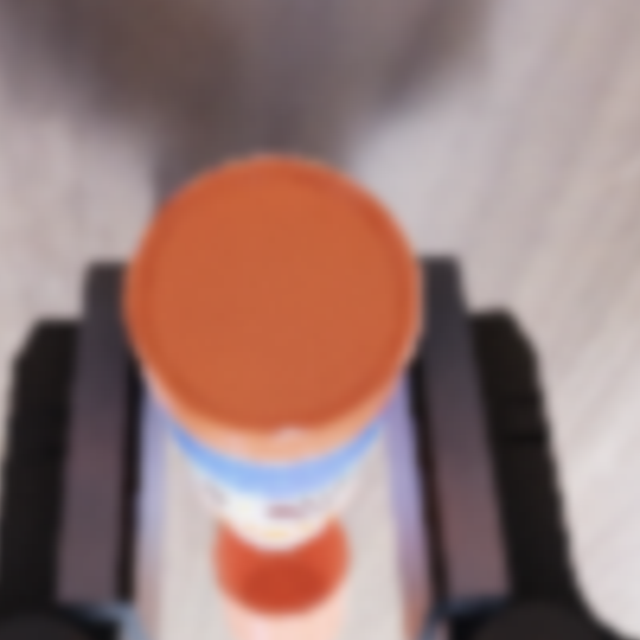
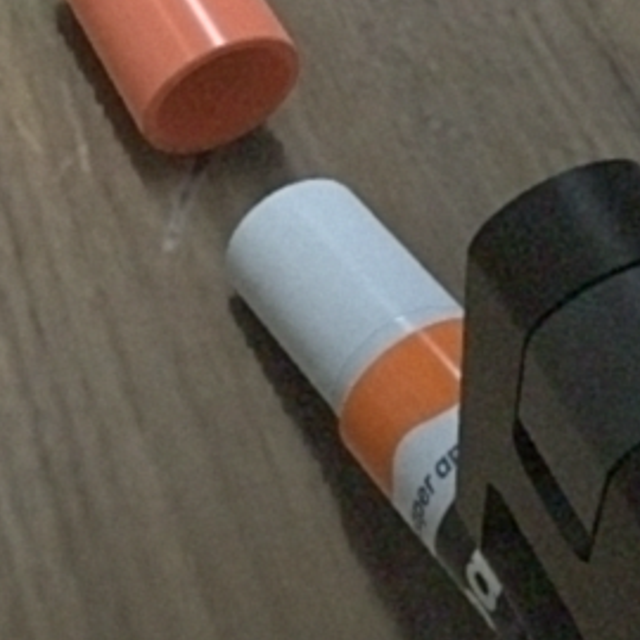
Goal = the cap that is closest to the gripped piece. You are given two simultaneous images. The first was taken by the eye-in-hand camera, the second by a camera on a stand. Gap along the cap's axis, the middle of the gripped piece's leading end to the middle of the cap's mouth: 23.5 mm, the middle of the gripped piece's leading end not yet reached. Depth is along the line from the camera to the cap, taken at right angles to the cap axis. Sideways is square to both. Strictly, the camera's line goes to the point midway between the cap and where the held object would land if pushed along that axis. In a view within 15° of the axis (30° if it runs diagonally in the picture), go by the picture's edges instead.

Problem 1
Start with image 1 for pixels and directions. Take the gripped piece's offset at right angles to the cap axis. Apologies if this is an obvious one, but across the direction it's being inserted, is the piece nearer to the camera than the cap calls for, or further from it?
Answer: further
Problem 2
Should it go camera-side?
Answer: Yes.
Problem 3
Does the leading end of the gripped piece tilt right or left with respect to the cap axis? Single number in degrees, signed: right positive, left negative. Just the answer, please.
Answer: -0.4
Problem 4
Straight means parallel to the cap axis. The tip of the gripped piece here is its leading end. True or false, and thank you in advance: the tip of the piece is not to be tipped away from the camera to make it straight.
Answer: True
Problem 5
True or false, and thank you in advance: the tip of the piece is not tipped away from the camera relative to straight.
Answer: False
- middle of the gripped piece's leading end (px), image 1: [275, 486]
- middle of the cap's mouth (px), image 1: [281, 554]
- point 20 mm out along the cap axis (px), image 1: [278, 515]
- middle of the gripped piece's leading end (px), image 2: [290, 238]
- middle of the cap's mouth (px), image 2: [222, 97]
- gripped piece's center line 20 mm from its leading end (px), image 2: [370, 329]
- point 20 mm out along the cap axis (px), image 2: [286, 201]
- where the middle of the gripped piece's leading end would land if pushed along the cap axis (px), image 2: [215, 115]
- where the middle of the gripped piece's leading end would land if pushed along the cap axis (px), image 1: [279, 534]
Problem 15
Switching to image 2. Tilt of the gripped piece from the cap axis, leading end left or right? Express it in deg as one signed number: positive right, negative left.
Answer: -7.8
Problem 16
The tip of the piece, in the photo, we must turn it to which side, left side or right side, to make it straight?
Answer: right
